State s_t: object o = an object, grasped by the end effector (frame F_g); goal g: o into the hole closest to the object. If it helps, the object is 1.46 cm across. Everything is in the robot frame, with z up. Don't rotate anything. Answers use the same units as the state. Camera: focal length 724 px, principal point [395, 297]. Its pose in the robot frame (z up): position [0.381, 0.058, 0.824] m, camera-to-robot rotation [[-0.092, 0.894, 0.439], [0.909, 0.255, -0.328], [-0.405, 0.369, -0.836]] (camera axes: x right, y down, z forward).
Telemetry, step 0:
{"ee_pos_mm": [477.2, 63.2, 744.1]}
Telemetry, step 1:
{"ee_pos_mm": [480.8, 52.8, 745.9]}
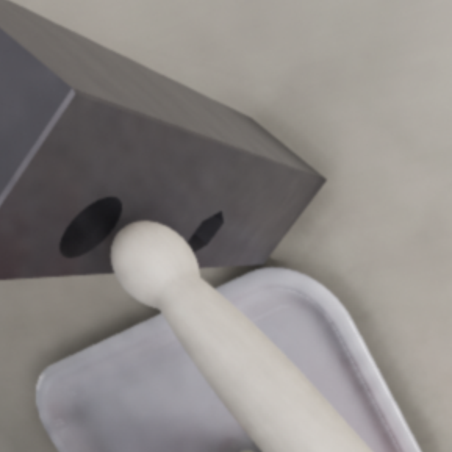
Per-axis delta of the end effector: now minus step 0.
[3.6, -10.4, 1.8]
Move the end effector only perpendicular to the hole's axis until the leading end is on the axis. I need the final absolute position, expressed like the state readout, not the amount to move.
[483.4, 51.5, 748.4]
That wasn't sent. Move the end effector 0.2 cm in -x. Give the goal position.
[478.8, 52.8, 745.9]
